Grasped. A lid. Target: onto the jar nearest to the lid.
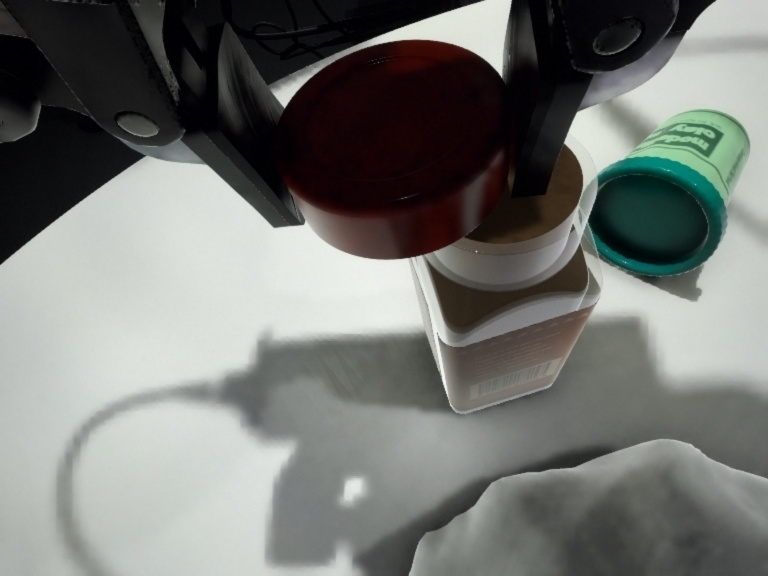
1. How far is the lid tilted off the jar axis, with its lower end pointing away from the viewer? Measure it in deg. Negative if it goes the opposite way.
1
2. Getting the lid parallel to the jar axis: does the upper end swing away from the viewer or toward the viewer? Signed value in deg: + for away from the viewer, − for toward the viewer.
1
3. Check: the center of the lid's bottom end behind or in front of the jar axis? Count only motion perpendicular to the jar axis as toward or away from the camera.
behind
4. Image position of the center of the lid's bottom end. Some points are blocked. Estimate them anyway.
(399,171)
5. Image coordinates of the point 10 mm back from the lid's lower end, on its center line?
(391,134)
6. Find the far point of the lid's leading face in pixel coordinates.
(399,98)
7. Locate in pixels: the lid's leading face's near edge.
(399,261)
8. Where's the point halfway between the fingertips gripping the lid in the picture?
(404,179)
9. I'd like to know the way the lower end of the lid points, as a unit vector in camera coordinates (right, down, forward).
[0.19, 0.46, 0.87]
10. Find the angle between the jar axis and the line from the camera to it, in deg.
42
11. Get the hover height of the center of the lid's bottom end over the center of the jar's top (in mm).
4.3
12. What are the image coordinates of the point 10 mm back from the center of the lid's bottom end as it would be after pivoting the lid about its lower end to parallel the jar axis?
(392,134)
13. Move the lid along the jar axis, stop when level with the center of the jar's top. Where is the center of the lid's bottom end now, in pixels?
(402,185)
